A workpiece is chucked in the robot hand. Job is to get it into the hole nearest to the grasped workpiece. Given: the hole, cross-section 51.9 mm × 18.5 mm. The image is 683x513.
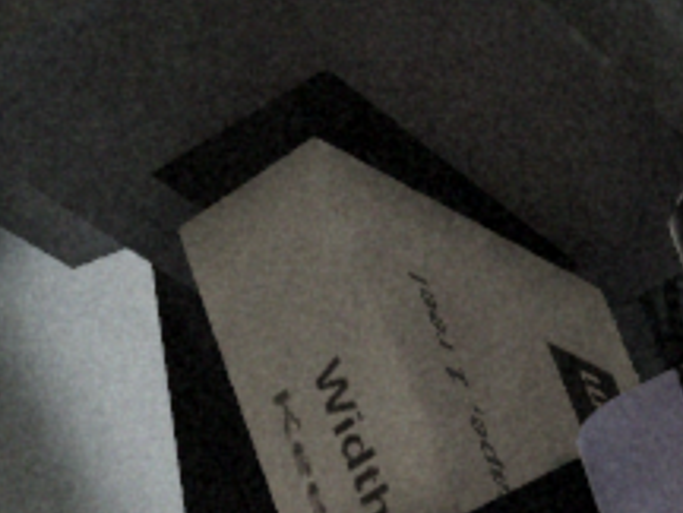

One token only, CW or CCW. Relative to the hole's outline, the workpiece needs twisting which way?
CW
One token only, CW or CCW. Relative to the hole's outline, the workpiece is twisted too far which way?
CCW
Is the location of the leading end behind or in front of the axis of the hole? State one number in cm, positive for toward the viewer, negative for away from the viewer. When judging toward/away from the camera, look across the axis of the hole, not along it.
-0.28
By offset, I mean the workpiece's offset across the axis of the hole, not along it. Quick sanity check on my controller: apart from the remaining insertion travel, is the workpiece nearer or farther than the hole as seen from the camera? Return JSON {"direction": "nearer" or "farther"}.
{"direction": "farther"}
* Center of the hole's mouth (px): (377, 222)
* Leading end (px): (397, 258)
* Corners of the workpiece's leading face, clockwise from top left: (175, 228), (314, 133), (601, 285), (472, 369)
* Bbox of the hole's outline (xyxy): [149, 67, 582, 359]
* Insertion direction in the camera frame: [-0.32, -0.78, 0.54]
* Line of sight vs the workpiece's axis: 60°
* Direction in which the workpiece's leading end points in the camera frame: [-0.33, -0.78, 0.53]
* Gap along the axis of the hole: 0.27 cm
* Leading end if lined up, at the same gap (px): (386, 246)
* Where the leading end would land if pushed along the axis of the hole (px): (388, 234)
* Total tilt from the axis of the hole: 0°
